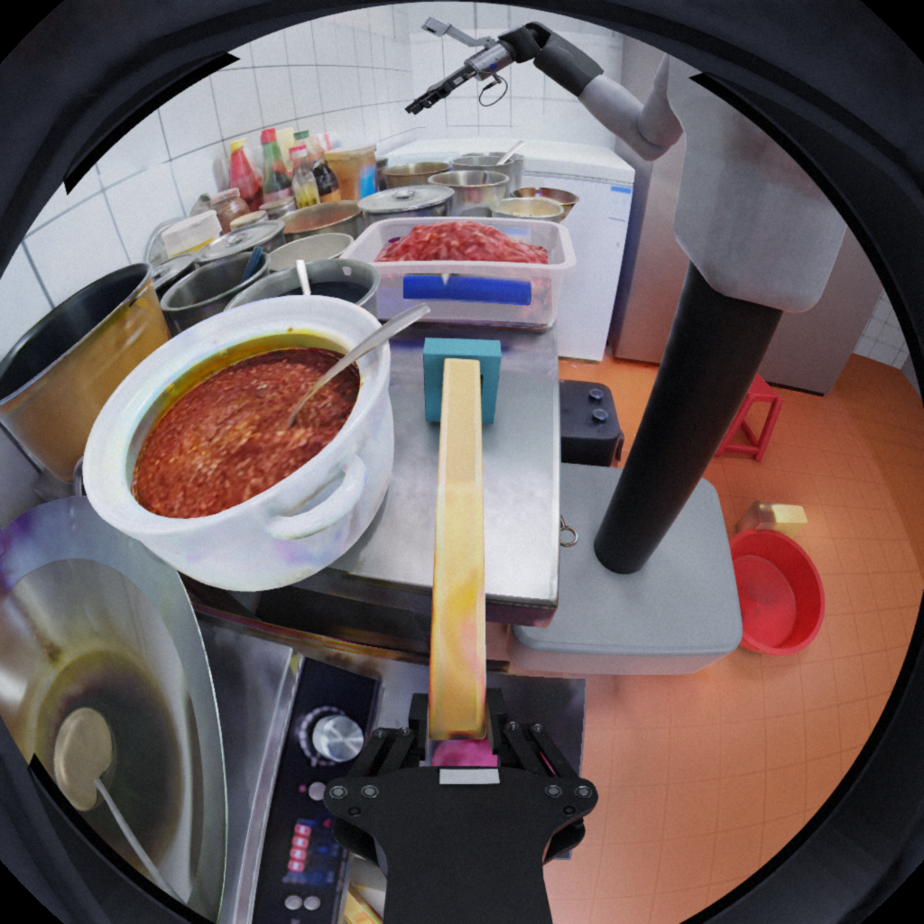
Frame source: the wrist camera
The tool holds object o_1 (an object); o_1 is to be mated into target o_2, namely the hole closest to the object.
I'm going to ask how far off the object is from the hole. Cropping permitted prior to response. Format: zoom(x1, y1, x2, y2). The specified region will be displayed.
zoom(360, 320, 550, 510)
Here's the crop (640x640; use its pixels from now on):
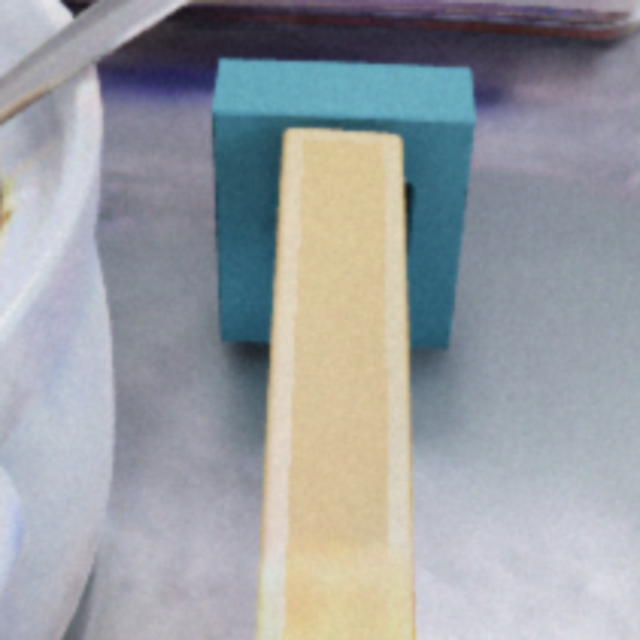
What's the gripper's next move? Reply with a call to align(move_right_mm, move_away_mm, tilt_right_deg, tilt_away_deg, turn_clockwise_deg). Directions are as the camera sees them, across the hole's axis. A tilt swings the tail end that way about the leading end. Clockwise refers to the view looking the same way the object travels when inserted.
align(3.2, 17.4, -1, -5, -2)
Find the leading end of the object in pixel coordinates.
(340, 162)
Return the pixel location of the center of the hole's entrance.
(353, 219)
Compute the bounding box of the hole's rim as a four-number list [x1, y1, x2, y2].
[293, 178, 415, 257]
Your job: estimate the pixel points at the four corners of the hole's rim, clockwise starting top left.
(294, 178), (415, 183), (409, 257), (293, 253)
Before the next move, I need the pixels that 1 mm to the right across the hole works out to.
4.4
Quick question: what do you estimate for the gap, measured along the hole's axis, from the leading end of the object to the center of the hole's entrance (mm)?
2 mm
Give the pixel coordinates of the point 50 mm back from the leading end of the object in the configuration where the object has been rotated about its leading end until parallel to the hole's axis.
(334, 319)
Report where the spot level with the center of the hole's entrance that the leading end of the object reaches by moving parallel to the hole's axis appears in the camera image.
(340, 157)
